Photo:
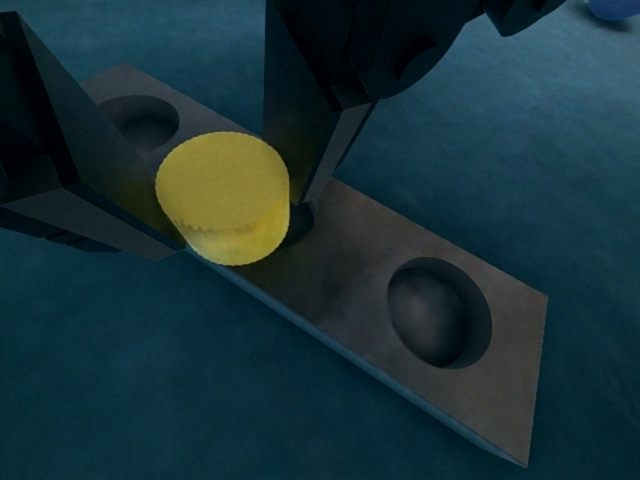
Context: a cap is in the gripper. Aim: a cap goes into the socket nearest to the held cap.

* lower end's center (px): (238, 218)
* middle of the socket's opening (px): (269, 205)
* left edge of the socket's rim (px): (217, 214)
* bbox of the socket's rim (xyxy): [217, 168, 317, 249]
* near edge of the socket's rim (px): (279, 248)
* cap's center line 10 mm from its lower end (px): (232, 199)
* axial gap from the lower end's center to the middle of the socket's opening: 1 mm
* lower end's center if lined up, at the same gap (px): (268, 202)
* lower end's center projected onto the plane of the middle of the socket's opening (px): (239, 221)
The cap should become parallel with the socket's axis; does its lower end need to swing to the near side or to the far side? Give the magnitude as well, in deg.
0°
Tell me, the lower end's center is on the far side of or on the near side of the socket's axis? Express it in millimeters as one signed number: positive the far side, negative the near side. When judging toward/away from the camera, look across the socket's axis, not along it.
-4
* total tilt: 0°
